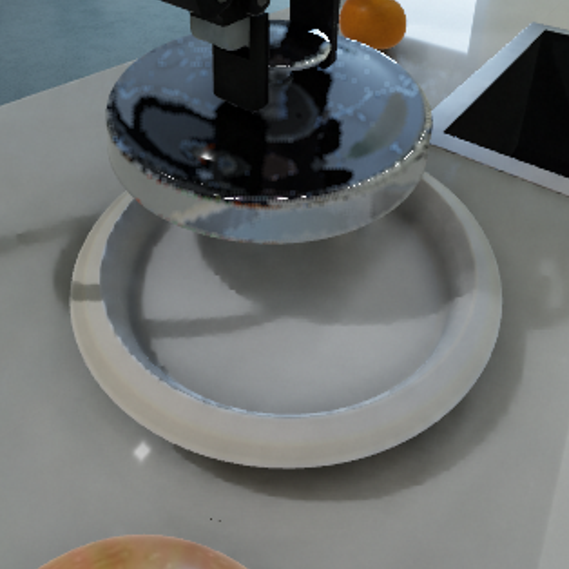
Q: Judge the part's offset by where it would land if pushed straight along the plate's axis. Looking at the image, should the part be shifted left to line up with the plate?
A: No

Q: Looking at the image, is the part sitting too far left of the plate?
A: Yes

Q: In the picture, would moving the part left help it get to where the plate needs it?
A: No

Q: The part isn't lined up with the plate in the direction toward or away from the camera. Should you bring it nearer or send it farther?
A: Nearer

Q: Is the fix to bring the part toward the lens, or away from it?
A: Toward the lens, 36.1 mm.

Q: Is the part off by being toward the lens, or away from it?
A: Away from the lens, 36.1 mm.

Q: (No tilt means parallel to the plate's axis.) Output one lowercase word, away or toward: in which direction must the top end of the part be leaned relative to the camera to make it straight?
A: away

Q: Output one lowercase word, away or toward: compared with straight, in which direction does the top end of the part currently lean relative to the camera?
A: toward
